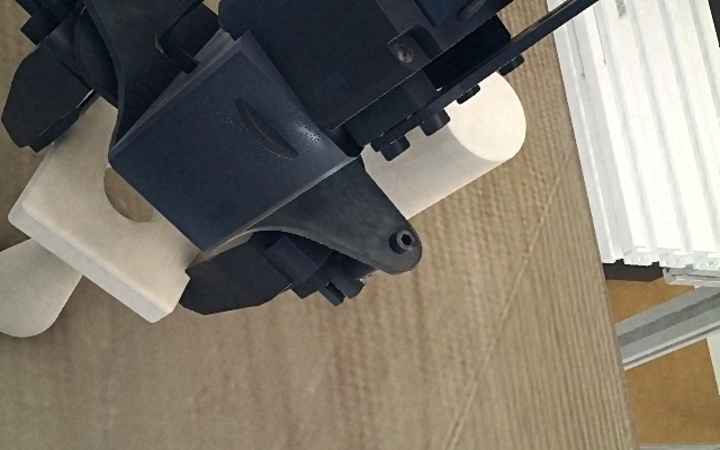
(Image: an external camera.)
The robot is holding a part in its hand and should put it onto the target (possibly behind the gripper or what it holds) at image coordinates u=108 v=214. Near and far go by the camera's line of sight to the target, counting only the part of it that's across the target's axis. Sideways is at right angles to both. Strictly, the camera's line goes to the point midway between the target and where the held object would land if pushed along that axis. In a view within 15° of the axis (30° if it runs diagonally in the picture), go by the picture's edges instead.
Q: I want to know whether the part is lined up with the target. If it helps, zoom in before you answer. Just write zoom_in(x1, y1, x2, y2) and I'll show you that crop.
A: zoom_in(0, 50, 320, 370)
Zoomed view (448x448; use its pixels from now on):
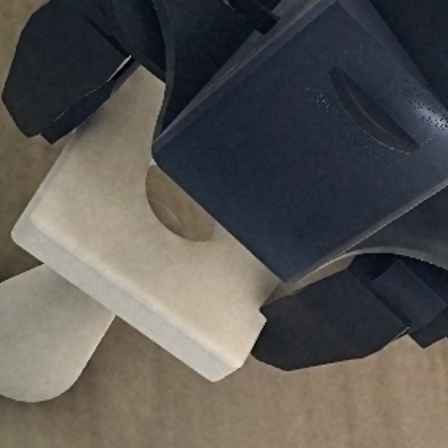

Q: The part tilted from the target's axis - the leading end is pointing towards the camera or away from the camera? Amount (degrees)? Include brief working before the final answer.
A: Leading end at (169, 214)
10 mm back along its center line: (195, 194)
If it were straight, that would be at (194, 193)
The difference has a component of 0.6 px away from the camera
At about 4.91 px/mm, that's 0.6 / 4.91 = 0.1 mm
Its rear end leans asin(0.1 / 10) = 1° that way, so its leading end points towards the camera
Answer: Towards, 1 degree

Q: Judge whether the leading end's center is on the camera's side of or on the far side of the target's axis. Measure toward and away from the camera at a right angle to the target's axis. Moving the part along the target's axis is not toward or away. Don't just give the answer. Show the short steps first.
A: Leading end at (169, 214), target at (152, 231)
Gap along the axis ≈ 0.8 mm
Pushed straight on, it lands at (167, 216)
Its miss has a component of 21.0 px away from the camera
Scale that way ≈ 4.89 px/mm
Offset = 21.0 / 4.89 = 4.3 mm
Answer: Far side

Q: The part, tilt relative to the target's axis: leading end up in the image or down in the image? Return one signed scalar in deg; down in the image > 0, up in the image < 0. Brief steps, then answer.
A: Leading end at (169, 214)
10 mm back along its center line: (195, 194)
If it were straight, that would be at (194, 193)
The difference has a component of 1.5 px down in the image
At about 5.92 px/mm, that's 1.5 / 5.92 = 0.3 mm
Its rear end leans asin(0.3 / 10) = 2° that way, so its leading end points up in the image
Answer: -2

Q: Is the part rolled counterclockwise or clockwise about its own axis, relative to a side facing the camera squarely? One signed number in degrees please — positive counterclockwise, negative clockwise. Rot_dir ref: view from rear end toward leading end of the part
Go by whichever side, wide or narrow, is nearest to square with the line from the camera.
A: 18

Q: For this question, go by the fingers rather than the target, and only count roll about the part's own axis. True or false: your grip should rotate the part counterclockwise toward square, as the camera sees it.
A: False

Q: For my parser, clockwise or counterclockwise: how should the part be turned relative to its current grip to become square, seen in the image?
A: clockwise
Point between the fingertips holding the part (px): (167, 205)
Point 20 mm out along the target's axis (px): (201, 188)
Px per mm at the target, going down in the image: 5.8
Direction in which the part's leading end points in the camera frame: [-0.56, 0.34, 0.76]
